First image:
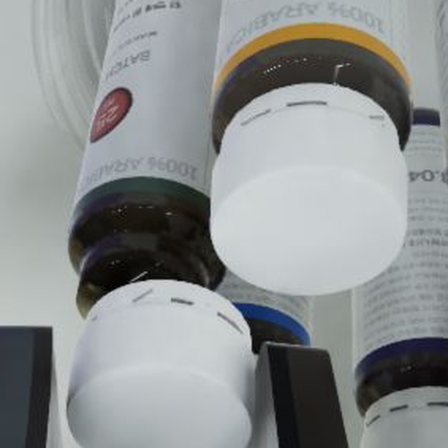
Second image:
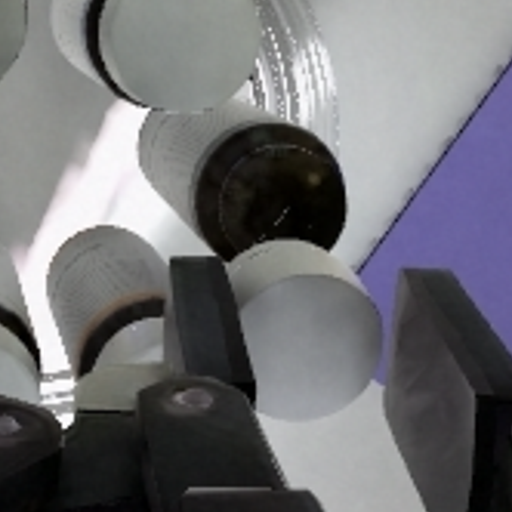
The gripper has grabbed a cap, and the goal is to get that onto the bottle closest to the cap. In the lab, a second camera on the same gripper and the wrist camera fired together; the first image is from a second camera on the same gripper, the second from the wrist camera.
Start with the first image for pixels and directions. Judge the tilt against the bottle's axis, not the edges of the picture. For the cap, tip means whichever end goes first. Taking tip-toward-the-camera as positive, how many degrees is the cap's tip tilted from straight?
-7.7 degrees
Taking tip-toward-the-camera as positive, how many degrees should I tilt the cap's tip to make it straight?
7.7 degrees
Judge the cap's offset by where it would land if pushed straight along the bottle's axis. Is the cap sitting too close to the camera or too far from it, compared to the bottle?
Too close
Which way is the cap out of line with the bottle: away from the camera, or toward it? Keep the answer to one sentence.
It is out of line toward the camera.
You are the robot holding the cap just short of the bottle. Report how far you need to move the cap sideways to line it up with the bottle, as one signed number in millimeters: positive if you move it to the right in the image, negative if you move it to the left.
-4.0 mm
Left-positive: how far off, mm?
-4.0 mm
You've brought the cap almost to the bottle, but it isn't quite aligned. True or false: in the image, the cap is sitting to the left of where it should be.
False
